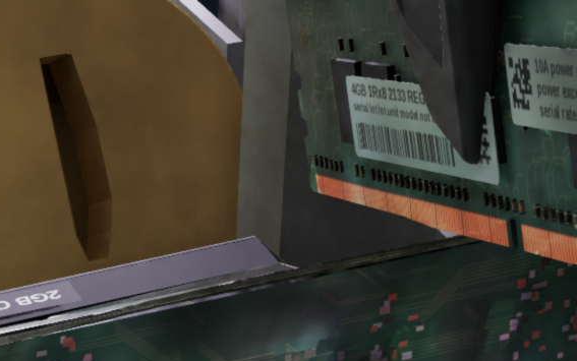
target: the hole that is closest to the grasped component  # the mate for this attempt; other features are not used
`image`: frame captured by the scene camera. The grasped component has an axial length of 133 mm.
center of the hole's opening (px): [81, 156]
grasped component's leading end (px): [300, 81]
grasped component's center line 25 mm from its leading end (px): [361, 90]
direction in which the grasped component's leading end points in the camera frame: [-0.23, -0.13, 0.96]
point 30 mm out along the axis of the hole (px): [144, 134]
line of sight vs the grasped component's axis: 18.6°
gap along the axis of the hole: 96 mm
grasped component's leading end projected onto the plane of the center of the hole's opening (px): [65, 164]
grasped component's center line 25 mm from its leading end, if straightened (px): [380, 52]
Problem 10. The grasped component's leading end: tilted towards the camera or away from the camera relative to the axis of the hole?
away
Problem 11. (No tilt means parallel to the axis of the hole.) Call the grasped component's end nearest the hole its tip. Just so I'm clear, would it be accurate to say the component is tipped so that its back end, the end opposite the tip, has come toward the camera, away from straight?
Yes
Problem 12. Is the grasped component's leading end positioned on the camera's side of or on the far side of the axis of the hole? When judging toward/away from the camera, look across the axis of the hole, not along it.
camera's side
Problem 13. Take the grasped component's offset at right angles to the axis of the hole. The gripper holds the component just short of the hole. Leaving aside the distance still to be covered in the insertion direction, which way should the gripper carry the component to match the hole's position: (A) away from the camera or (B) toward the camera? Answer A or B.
A
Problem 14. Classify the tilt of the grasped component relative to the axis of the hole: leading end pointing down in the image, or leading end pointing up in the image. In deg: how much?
up, 8.6°
